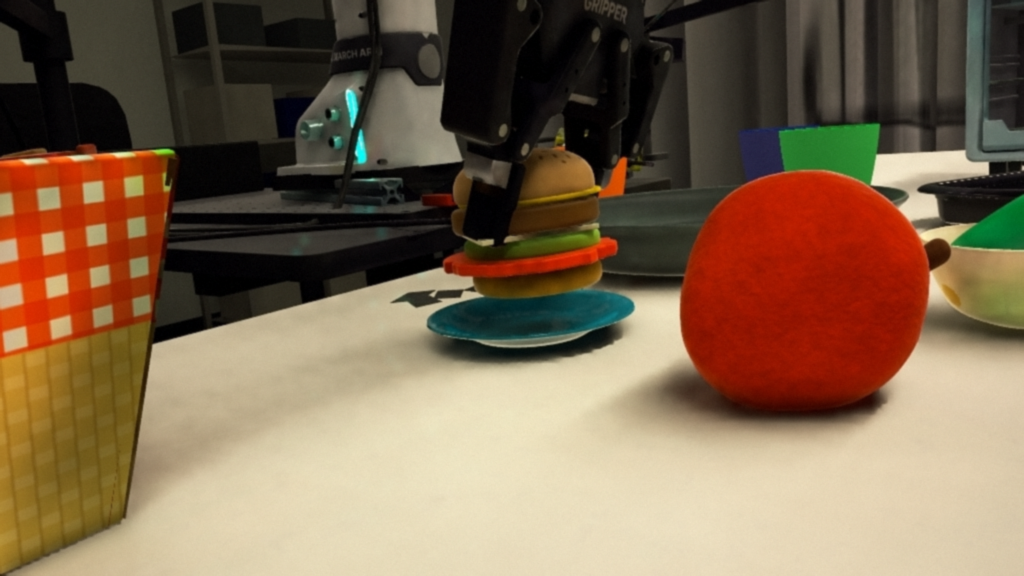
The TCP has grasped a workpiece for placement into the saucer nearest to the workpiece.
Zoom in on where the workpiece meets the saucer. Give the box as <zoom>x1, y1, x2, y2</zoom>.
<zoom>310, 100, 730, 520</zoom>
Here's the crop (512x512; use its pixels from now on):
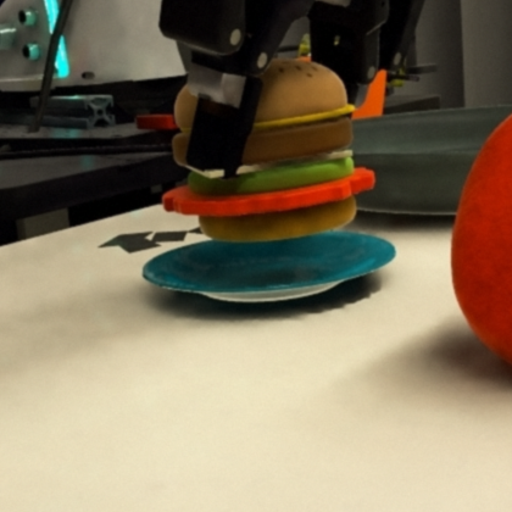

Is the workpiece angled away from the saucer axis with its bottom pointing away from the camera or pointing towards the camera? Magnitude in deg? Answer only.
1 degree towards
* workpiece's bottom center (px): (278, 228)
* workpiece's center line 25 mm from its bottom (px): (272, 165)
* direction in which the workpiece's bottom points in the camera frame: [0.10, 0.98, 0.16]
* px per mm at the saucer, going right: 2.5
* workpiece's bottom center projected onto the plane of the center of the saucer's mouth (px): (280, 255)
